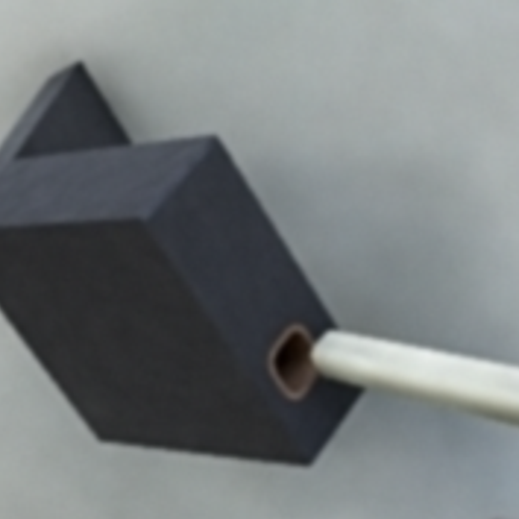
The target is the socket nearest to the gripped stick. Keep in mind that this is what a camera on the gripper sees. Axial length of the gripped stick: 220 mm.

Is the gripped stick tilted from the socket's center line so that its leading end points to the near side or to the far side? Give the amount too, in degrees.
far side, 9°

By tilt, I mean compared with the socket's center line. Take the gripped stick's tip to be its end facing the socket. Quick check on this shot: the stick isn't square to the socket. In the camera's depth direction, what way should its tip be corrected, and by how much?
Toward the camera, 9°

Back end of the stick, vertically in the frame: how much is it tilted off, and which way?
7°, down

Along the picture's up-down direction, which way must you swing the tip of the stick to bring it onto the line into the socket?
Downward

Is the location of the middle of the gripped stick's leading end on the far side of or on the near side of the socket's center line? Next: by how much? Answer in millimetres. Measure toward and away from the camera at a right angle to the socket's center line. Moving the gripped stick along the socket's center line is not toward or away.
far side, 3 mm

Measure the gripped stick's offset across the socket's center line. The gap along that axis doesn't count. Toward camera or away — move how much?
3 mm toward the camera.

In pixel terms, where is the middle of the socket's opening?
(295, 362)

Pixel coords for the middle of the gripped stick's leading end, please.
(327, 353)

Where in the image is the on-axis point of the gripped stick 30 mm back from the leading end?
(475, 387)

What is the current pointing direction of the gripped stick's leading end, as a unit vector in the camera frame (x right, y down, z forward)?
[-0.57, -0.04, 0.82]

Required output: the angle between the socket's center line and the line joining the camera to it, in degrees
46°

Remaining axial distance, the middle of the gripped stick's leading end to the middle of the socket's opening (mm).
3 mm

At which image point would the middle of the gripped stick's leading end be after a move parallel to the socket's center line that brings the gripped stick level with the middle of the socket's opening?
(311, 352)

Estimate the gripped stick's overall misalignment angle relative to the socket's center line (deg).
12°

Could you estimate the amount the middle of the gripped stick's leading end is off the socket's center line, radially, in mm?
3 mm
